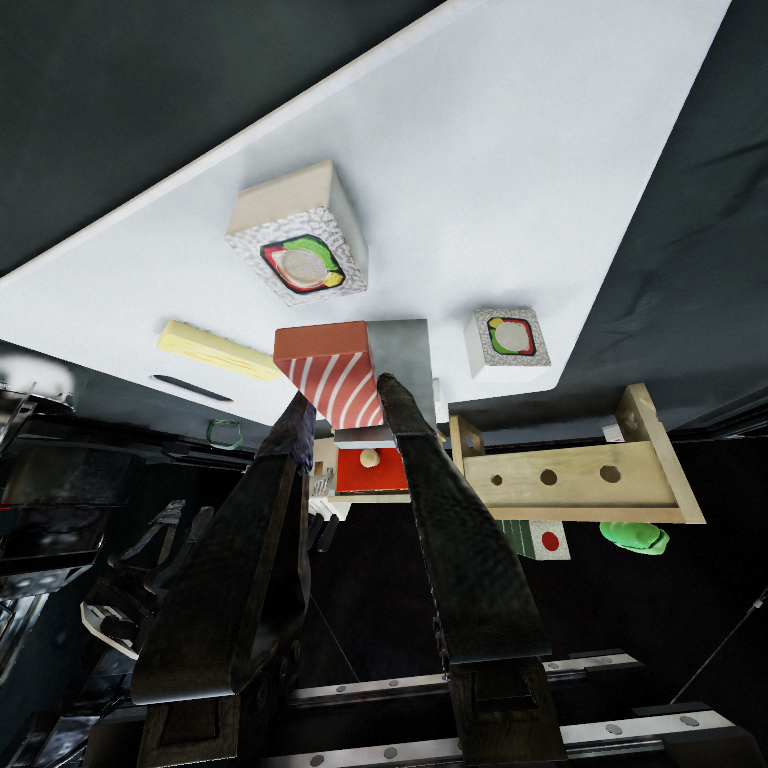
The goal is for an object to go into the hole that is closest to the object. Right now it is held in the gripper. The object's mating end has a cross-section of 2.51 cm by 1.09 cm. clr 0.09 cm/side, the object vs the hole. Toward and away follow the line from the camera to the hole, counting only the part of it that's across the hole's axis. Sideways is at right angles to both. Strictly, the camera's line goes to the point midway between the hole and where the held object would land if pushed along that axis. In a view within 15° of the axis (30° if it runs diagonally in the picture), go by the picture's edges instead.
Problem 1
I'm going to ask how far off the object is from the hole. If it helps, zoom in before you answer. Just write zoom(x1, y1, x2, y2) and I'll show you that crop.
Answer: zoom(270, 310, 440, 480)
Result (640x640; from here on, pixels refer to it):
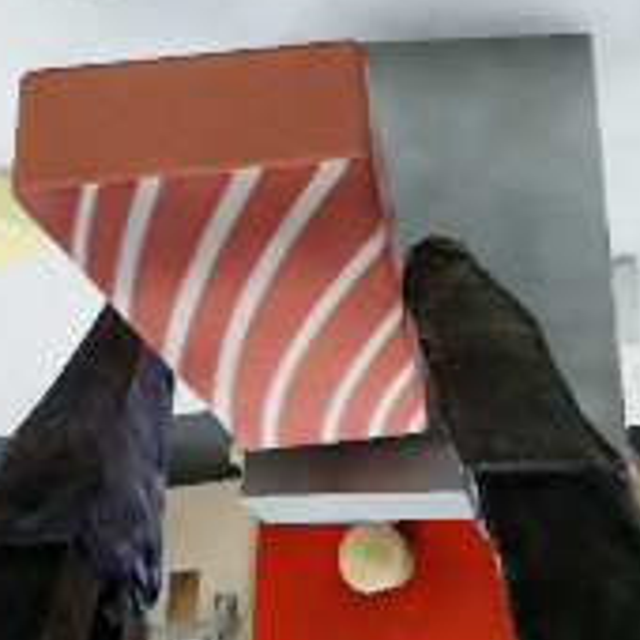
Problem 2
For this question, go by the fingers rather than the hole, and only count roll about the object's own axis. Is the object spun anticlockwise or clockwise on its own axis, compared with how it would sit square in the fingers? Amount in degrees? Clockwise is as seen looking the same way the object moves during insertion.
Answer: 0°
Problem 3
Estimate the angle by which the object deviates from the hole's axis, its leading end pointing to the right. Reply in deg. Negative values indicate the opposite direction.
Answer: 0
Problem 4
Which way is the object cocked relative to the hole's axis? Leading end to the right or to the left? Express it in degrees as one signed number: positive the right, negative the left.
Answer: 0
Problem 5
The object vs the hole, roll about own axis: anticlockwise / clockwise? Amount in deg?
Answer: 5° anticlockwise
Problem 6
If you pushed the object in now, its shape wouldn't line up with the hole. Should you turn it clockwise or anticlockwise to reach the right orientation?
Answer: Turn it clockwise.
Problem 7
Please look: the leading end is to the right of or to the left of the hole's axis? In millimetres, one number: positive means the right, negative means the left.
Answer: -9
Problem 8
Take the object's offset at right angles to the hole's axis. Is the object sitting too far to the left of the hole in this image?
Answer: Yes
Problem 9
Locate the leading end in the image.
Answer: (334,404)
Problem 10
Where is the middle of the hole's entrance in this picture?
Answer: (403,401)
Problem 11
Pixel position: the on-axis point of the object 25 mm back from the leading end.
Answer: (305,344)
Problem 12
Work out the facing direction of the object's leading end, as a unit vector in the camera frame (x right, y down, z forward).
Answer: [0.05, 0.39, 0.92]
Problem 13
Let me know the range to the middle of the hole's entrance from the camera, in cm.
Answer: 14.5 cm
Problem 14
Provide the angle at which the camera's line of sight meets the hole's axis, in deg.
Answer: 17
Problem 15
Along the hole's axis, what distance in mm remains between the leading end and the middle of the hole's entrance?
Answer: 2 mm
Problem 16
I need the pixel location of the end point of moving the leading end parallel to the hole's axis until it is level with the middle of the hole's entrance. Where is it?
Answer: (336,408)
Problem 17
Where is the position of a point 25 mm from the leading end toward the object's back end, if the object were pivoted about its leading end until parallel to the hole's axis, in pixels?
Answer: (303,343)
